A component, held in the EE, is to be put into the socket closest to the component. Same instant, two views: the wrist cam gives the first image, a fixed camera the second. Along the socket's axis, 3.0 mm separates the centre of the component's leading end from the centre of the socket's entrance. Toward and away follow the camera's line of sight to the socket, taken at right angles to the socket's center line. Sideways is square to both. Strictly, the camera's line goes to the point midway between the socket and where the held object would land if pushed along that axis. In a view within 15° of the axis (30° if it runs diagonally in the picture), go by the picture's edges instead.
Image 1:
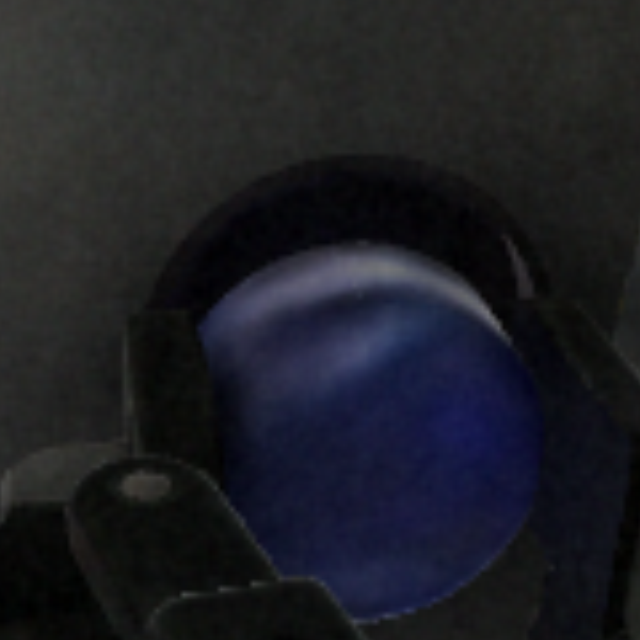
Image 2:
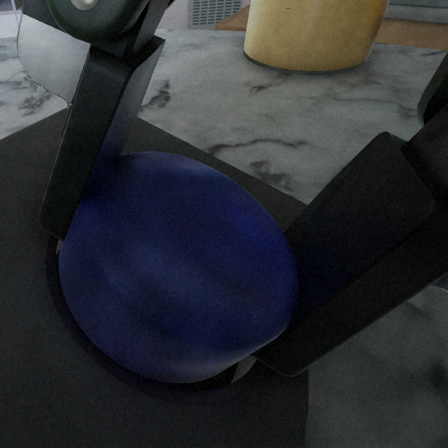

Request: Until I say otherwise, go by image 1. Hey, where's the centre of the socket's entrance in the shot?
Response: (349, 360)
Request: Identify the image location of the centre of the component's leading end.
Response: (340, 402)
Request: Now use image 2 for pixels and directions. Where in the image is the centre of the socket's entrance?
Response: (159, 270)
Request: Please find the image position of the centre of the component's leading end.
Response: (154, 271)
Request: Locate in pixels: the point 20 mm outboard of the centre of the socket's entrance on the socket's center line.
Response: (198, 202)
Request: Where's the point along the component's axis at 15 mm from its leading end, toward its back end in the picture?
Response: (185, 224)
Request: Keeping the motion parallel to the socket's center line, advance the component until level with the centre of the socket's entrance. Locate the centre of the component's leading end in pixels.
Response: (149, 280)
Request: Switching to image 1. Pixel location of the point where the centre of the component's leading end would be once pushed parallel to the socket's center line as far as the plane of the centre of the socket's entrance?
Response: (337, 390)
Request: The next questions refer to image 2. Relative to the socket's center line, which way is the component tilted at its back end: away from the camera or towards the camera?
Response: Towards
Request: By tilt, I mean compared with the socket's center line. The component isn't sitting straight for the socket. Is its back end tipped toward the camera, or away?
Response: Toward
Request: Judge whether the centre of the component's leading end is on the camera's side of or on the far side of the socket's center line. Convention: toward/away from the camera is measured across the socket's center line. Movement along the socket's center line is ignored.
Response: Camera's side
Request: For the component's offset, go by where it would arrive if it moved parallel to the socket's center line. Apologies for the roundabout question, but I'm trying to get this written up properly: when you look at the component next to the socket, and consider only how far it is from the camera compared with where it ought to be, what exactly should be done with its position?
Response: Move it farther from the camera
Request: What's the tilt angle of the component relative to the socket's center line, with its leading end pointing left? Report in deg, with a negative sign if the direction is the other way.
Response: 3
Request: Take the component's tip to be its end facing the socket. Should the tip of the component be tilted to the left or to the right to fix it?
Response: The tip should be tilted to the right.
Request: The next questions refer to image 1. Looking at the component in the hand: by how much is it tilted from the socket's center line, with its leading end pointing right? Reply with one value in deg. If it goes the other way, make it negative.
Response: -1
